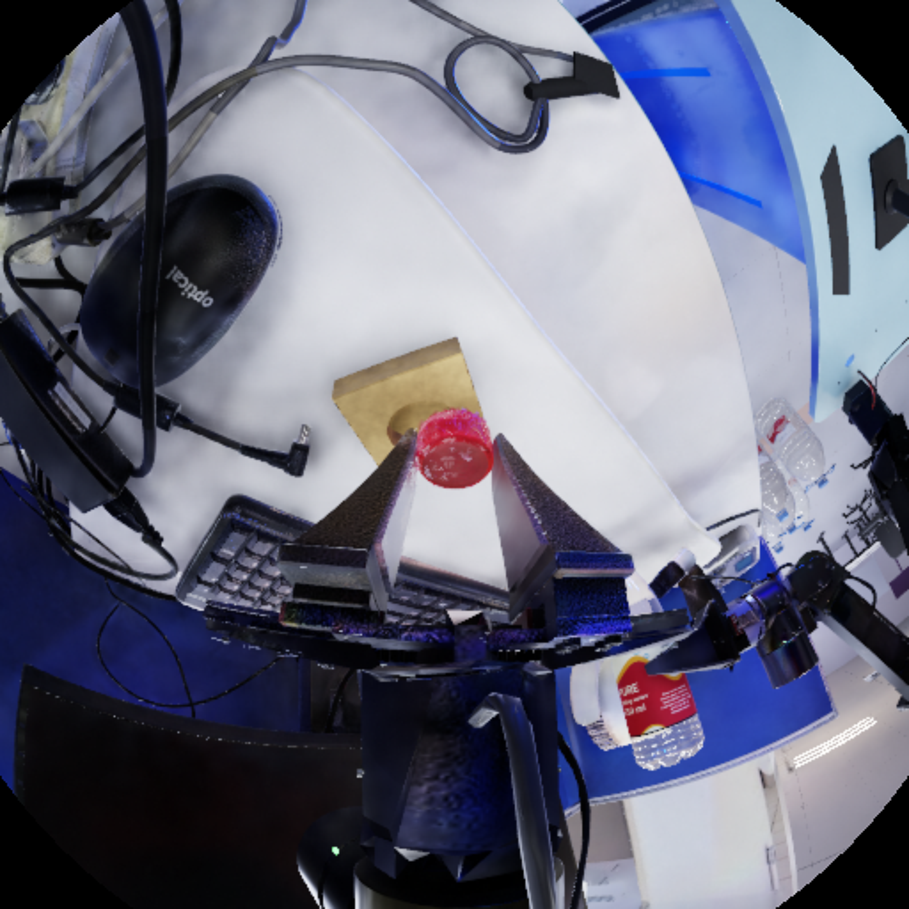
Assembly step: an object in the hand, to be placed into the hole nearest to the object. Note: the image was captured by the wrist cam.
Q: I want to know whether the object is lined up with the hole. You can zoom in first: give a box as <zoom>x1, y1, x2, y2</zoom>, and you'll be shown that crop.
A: <zoom>340, 330, 530, 520</zoom>
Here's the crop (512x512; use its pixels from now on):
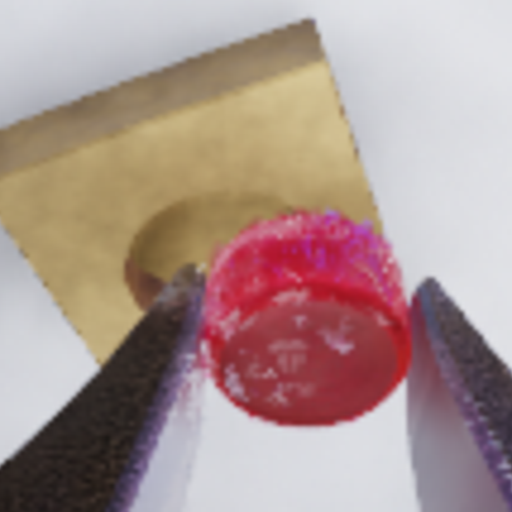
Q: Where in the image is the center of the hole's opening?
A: (222,266)
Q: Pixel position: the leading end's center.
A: (302,281)
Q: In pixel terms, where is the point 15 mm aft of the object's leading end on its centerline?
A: (304,346)
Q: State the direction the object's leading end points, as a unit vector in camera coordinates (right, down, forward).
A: [-0.02, -0.69, 0.72]
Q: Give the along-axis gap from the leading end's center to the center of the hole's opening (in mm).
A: 17 mm
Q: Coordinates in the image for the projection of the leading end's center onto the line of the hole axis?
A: (231,337)
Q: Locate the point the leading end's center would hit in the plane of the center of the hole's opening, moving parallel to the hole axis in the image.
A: (288,211)
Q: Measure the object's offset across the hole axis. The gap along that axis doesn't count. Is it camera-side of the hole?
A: Yes.
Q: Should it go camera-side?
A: No.
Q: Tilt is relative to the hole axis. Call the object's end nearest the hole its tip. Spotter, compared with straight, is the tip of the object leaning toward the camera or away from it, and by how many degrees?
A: Away from the camera, 4°
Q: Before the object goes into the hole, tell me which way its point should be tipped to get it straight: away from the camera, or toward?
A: Toward
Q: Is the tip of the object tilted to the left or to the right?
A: The tip is tilted to the right.
